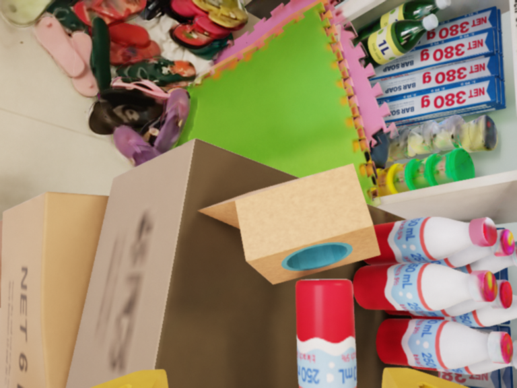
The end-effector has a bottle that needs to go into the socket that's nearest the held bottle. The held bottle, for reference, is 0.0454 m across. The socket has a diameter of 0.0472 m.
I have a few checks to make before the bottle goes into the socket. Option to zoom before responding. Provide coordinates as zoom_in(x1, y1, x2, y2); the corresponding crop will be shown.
zoom_in(250, 178, 460, 388)
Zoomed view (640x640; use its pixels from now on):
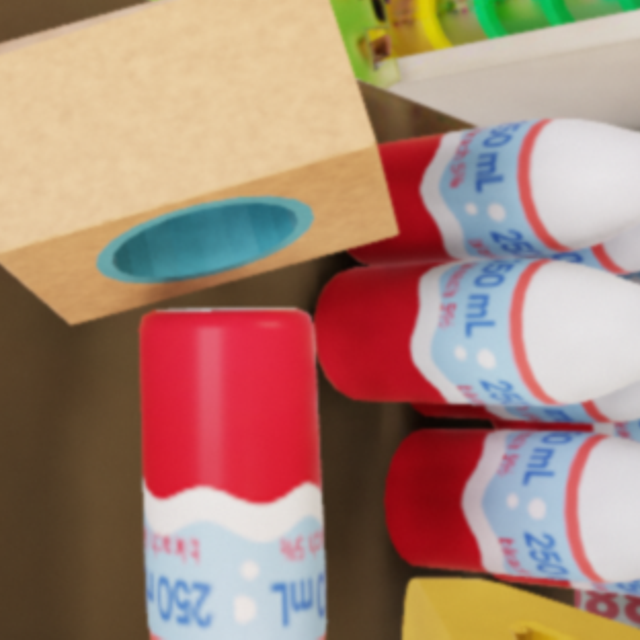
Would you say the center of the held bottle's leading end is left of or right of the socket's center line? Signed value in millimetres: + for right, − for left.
0.8
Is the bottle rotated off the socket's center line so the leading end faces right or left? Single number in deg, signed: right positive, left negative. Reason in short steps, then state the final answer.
Leading end at (225, 309)
50 mm back along its center line: (232, 504)
If it were straight, that would be at (274, 500)
The difference has a component of 43.1 px left
At about 3.94 px/mm, that's 43.1 / 3.94 = 10.9 mm
Its tail end leans asin(10.9 / 50) = 13° that way, so its leading end points right
Final answer: 13
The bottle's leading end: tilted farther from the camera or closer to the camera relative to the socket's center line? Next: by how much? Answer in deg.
17° closer
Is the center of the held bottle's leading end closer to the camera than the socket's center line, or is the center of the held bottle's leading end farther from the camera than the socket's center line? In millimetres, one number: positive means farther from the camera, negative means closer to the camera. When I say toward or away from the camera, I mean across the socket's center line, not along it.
28.7
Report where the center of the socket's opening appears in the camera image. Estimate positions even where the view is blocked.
(204, 242)
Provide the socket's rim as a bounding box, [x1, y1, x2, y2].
[113, 203, 297, 277]
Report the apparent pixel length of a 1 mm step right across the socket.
4.0
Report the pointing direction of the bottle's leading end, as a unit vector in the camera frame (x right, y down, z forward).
[-0.01, -0.99, 0.16]
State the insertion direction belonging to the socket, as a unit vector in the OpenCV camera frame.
[-0.18, -0.87, 0.46]
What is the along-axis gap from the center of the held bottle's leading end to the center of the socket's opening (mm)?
9.7
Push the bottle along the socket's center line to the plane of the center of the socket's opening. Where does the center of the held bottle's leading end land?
(216, 275)
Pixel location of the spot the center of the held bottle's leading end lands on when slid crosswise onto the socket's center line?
(214, 278)
